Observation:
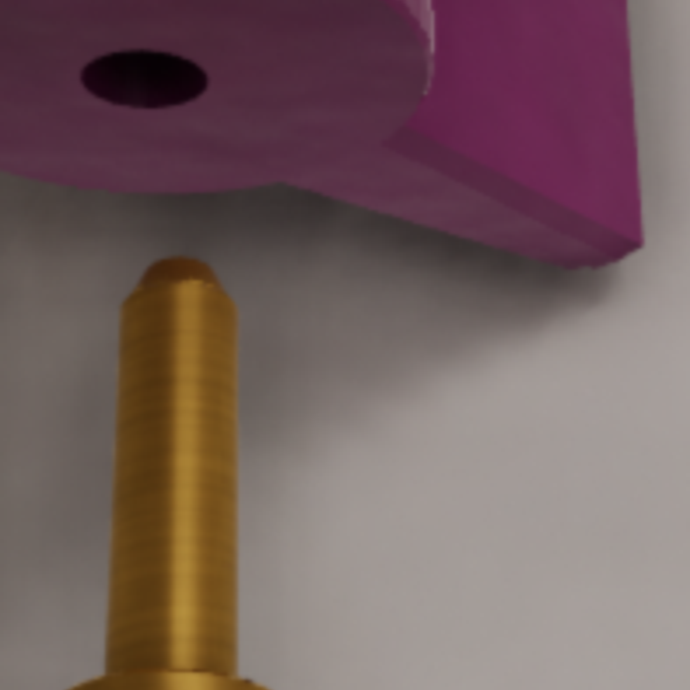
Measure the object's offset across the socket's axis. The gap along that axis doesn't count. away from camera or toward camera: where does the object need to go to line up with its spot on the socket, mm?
toward camera, 3.8 mm
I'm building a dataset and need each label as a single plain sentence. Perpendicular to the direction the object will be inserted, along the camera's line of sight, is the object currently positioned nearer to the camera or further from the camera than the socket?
It is positioned further from the camera.
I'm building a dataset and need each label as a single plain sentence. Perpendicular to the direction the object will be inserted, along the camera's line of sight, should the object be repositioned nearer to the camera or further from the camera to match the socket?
It should be repositioned nearer to the camera.
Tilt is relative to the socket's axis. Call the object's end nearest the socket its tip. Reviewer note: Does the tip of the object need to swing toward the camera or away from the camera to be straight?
The tip needs to swing 10.8° toward the camera.
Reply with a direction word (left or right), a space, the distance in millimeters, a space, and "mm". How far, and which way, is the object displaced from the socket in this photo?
right 2.9 mm
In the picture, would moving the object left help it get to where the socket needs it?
Yes
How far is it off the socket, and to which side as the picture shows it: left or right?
2.9 mm to the right
